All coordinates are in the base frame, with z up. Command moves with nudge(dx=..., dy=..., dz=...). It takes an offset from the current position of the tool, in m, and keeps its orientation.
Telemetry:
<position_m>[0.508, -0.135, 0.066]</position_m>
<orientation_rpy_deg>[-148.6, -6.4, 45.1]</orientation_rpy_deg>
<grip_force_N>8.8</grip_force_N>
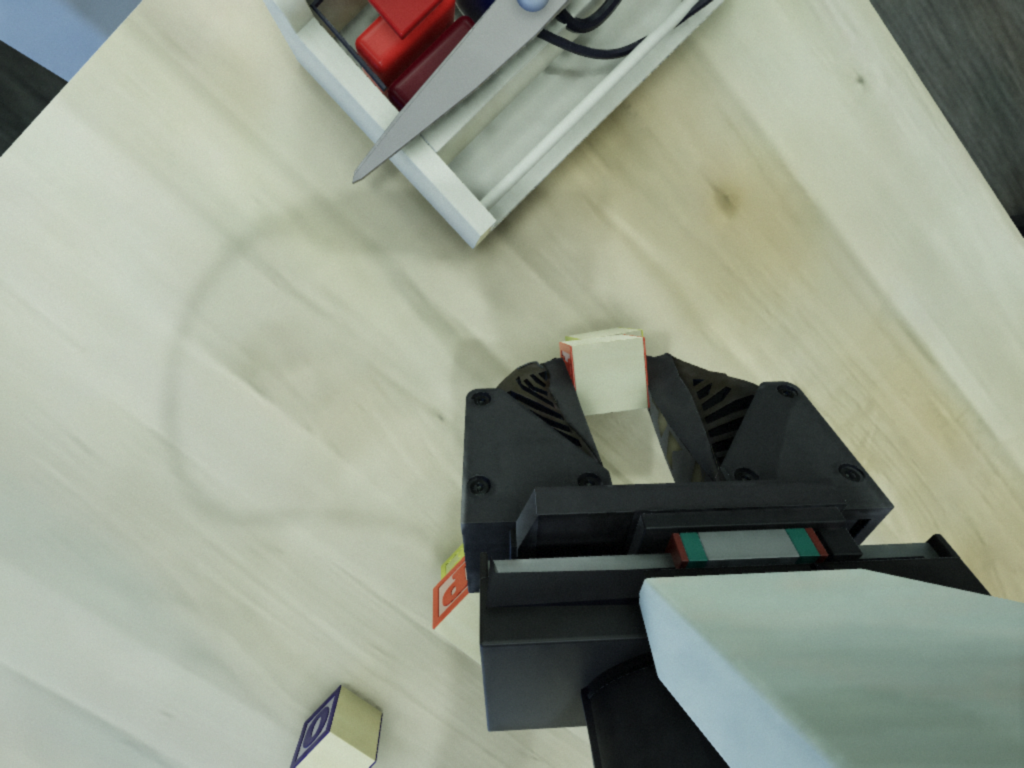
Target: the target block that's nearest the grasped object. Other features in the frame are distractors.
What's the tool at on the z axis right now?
0.066
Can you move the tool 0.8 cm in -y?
nudge(dx=0.000, dy=-0.008, dz=0.000)
